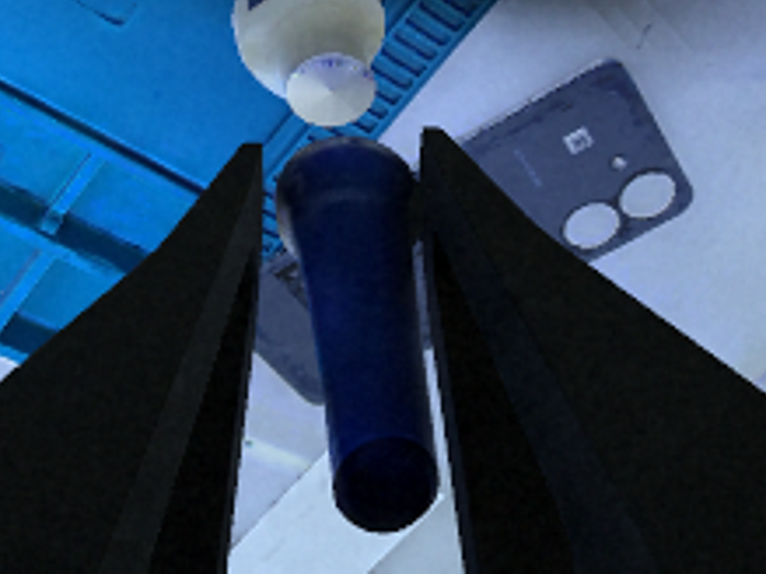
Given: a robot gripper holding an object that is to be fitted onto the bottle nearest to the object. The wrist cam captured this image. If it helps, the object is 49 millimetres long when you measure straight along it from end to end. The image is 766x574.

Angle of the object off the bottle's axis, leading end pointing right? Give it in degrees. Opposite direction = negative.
0
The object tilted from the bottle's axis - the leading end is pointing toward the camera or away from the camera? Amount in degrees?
Away, 10 deg
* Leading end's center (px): [346, 195]
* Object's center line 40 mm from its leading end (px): [379, 420]
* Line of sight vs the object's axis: 32 deg
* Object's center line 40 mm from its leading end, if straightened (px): [389, 471]
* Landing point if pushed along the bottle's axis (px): [329, 92]
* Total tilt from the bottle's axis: 10 deg
